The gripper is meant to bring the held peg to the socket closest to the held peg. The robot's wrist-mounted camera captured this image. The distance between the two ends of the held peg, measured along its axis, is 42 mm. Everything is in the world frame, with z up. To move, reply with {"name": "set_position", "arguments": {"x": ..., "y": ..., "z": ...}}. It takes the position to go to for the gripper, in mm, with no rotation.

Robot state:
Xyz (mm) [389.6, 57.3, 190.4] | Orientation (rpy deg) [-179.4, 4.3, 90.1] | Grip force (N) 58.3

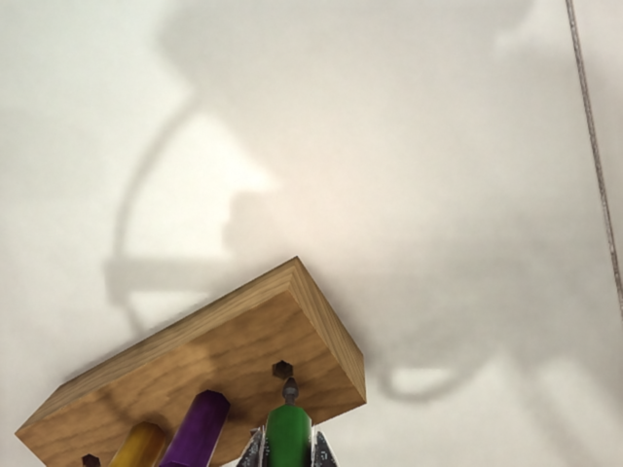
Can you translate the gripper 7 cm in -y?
{"name": "set_position", "arguments": {"x": 389.6, "y": -12.7, "z": 190.4}}

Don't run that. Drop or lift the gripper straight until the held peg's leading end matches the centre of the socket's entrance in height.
{"name": "set_position", "arguments": {"x": 389.6, "y": 57.3, "z": 189.2}}
